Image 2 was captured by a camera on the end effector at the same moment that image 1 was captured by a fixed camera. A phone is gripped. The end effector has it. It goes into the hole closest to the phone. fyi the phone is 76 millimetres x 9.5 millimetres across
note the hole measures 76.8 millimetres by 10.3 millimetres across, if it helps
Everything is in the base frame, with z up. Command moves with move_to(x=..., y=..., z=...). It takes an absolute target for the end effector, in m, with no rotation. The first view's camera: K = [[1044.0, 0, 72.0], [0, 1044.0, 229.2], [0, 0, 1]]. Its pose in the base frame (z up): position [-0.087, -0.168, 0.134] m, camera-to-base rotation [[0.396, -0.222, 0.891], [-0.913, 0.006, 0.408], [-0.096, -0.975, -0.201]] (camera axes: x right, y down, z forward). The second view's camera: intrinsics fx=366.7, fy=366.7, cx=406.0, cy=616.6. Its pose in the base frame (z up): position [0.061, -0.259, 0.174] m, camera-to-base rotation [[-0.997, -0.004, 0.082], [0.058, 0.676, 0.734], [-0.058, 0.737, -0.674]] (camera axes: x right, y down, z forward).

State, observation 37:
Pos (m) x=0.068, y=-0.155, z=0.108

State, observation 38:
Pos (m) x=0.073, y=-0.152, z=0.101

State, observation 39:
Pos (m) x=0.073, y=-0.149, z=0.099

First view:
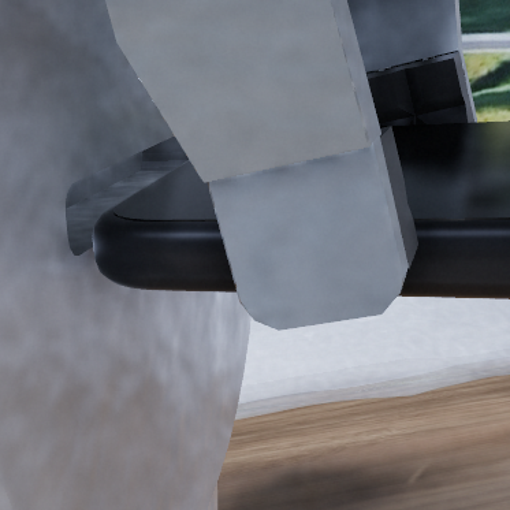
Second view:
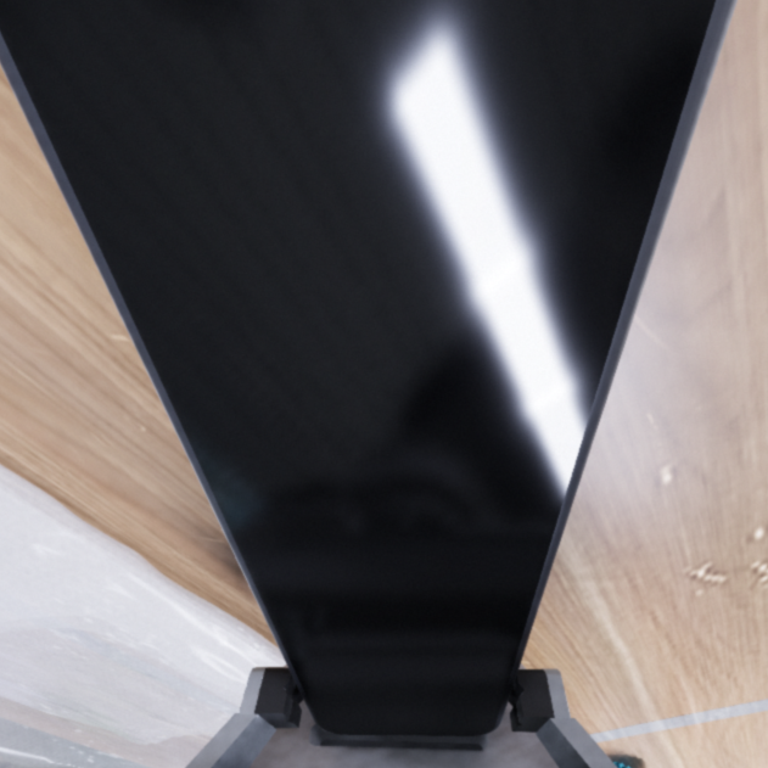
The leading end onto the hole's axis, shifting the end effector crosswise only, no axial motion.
move_to(x=0.078, y=-0.149, z=0.102)
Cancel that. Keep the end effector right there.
move_to(x=0.073, y=-0.149, z=0.099)
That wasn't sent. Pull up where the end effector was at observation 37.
x=0.068, y=-0.155, z=0.108
